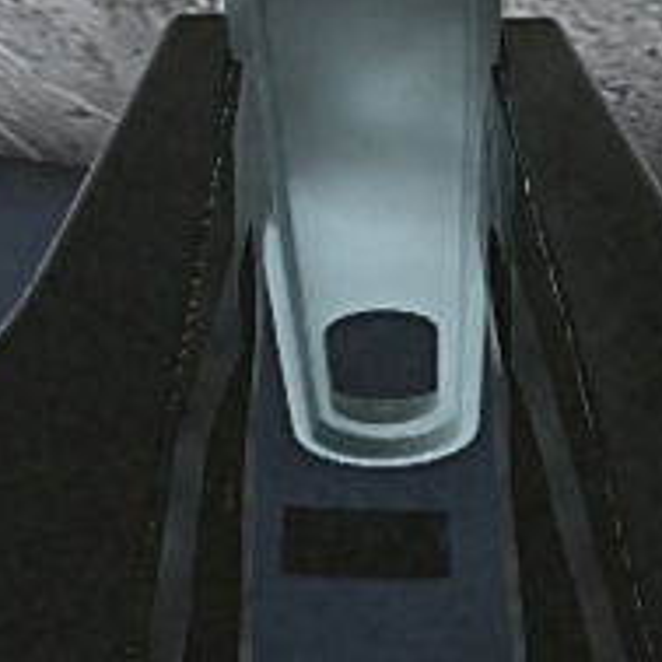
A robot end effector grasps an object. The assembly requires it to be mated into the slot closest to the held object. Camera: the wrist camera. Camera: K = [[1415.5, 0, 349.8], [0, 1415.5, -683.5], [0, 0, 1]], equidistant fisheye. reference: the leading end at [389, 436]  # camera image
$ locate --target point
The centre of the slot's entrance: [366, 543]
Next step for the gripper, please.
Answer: Tilt the object's tail end 7 deg to the right and 3 deg further from the camera, pivoting on its leading end. Shift the object 1.9 mm further from the camera. Then push it straight in.
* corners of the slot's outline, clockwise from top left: [283, 505], [449, 510], [452, 579], [279, 574]
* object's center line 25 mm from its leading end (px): [378, 320]
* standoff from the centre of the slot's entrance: 34.3 mm
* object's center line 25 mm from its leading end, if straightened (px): [416, 313]
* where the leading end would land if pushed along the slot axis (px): [361, 556]
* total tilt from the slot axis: 8 deg
